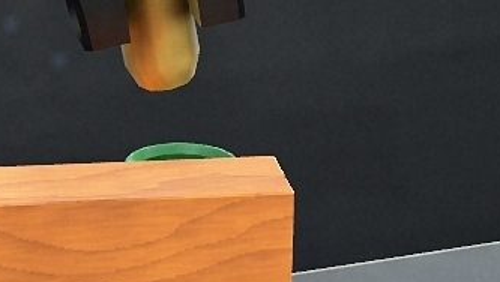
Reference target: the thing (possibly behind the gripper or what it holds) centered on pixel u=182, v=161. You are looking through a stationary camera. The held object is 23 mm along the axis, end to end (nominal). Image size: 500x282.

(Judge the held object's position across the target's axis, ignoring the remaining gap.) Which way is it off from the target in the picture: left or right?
Left
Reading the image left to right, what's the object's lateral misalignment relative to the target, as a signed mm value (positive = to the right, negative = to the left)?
-3 mm
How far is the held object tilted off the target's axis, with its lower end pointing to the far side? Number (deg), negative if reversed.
1.2
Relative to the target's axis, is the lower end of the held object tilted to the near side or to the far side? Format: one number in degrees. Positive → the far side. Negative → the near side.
1.2
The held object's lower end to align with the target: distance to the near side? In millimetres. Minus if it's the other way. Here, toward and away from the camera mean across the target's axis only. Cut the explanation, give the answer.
4
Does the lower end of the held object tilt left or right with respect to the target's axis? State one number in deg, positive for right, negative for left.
10.8
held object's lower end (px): (166, 81)
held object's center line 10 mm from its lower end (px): (155, 21)
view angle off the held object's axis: 70.8°
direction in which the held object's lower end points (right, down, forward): [0.18, 0.90, 0.40]
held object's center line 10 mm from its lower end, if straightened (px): (167, 20)
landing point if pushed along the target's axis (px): (165, 153)
